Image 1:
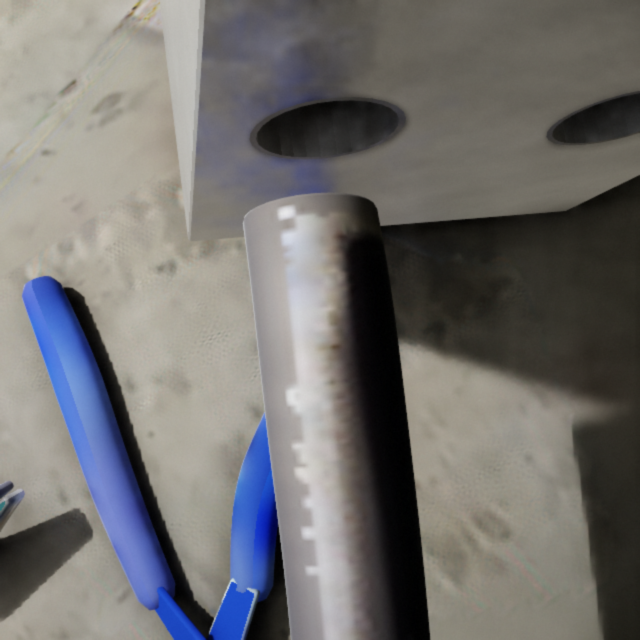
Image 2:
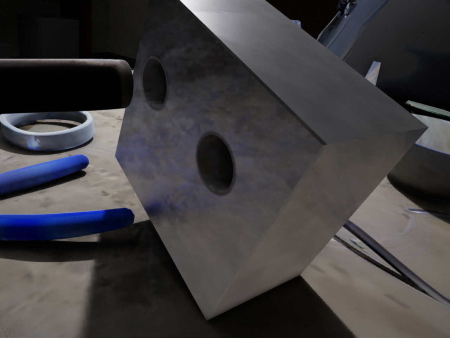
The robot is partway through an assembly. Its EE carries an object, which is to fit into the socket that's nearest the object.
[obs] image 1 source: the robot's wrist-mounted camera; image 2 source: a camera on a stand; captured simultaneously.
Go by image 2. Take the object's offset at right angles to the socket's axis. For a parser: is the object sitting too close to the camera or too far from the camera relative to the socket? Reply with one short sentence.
It is too far from the camera.
